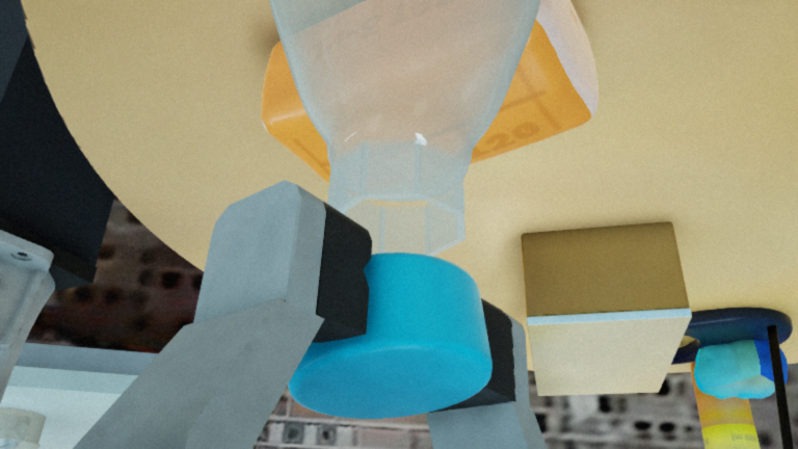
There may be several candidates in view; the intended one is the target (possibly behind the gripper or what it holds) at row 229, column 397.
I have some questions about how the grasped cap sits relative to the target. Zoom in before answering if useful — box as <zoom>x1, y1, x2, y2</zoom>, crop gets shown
<zoom>160, 79, 530, 449</zoom>
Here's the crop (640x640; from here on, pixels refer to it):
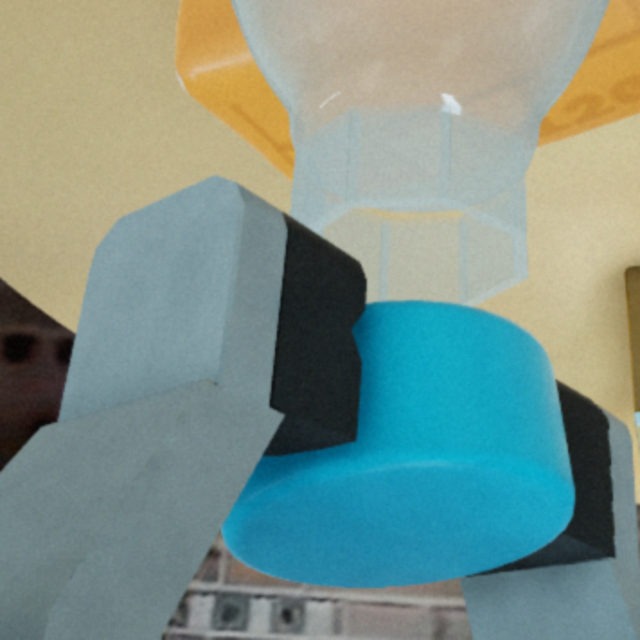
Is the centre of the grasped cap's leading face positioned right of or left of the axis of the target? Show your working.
Leading end at (387, 381), target at (411, 259)
Gap along the axis ≈ 15.1 mm
Pushed straight on, it lands at (393, 242)
Its miss has a component of 18.2 px left
Scale that way ≈ 9.82 px/mm
Offset = 18.2 / 9.82 = 1.9 mm
Final answer: left
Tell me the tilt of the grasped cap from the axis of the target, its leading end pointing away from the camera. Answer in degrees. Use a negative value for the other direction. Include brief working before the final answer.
If it were straight, the grasped cap would be seen about 67° from end-on
It's seen about 63° from end-on
Its rear end leans 67 - 63 = 4° closer to the camera, so its leading end points farther from the camera
Final answer: +4
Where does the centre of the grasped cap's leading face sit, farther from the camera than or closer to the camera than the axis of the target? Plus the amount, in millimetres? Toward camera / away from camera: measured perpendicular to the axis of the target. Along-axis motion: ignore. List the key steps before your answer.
Leading end at (387, 381), target at (411, 259)
Gap along the axis ≈ 15.1 mm
Pushed straight on, it lands at (393, 242)
Its miss has a component of 17.0 px closer to the camera
Scale that way ≈ 4.78 px/mm
Offset = 17.0 / 4.78 = 3.6 mm
Final answer: 3.6 mm closer
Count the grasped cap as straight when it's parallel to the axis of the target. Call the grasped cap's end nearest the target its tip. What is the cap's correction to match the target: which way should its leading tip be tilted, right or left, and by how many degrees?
Right, 6 degrees
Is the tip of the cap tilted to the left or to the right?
The tip is tilted to the left.
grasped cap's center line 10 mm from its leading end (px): (396, 481)
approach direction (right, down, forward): [0.03, -0.87, 0.49]
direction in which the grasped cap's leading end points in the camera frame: [-0.09, -0.83, 0.56]
